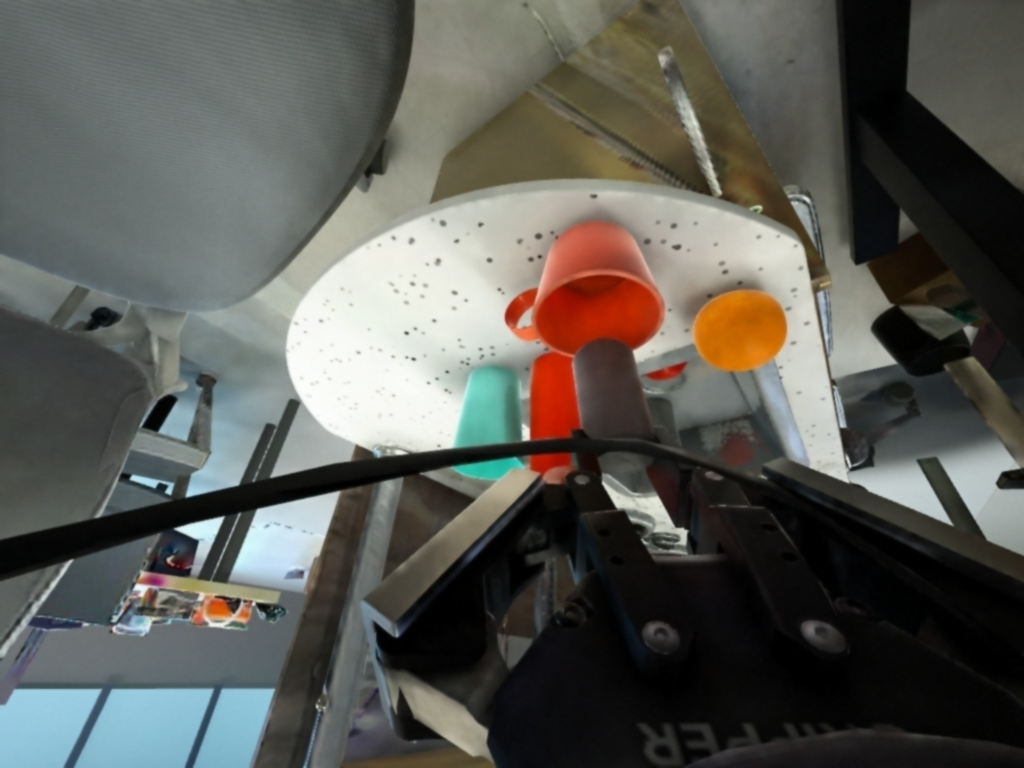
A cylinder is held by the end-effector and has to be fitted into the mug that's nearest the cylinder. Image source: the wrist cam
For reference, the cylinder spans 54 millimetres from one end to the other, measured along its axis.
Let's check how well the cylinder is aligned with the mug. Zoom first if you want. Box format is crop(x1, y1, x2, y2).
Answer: crop(430, 240, 770, 580)
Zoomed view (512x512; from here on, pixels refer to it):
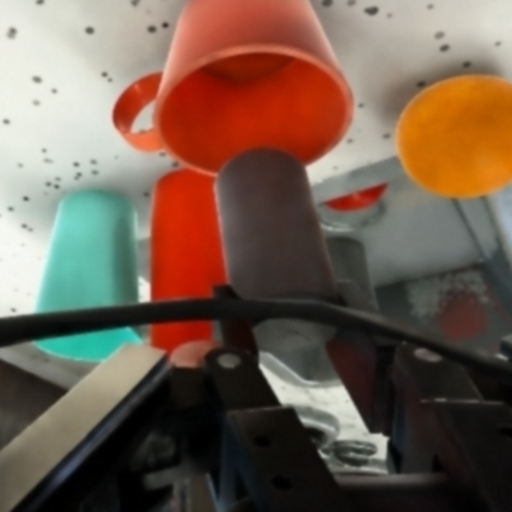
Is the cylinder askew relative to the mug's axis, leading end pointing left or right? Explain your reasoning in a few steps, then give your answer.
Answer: Leading end at (258, 172)
50 mm back along its center line: (287, 319)
If it were straight, that would be at (269, 325)
The difference has a component of 18.6 px right
At about 4.0 px/mm, that's 18.6 / 4.0 = 4.6 mm
Its rear end leans asin(4.6 / 50) = 5° that way, so its leading end points left
=> Left
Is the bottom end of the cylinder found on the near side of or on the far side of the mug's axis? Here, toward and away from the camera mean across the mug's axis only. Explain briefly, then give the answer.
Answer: Leading end at (258, 172), mug at (250, 121)
Gap along the axis ≈ 9.6 mm
Pushed straight in, it lands at (256, 148)
Its miss has a component of 27.0 px to the far side
Scale that way ≈ 2.17 px/mm
Offset = 27.0 / 2.17 = 12.4 mm
=> Far side
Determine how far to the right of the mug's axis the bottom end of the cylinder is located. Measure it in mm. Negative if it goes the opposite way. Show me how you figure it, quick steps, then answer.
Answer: Leading end at (258, 172), mug at (250, 121)
Gap along the axis ≈ 9.6 mm
Pushed straight in, it lands at (256, 148)
Its miss has a component of 4.1 px right
Scale that way ≈ 3.36 px/mm
Offset = 4.1 / 3.36 = 1.2 mm
=> 1.2
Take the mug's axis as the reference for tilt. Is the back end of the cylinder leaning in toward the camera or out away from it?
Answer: toward
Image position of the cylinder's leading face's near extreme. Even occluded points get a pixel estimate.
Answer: (256, 145)
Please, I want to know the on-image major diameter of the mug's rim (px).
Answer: 186
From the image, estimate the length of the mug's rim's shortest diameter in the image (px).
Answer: 123
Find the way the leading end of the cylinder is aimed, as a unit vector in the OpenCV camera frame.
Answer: [-0.02, -0.79, 0.61]
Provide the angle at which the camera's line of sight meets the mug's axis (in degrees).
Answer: 48
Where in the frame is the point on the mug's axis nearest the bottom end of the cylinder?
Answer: (252, 146)
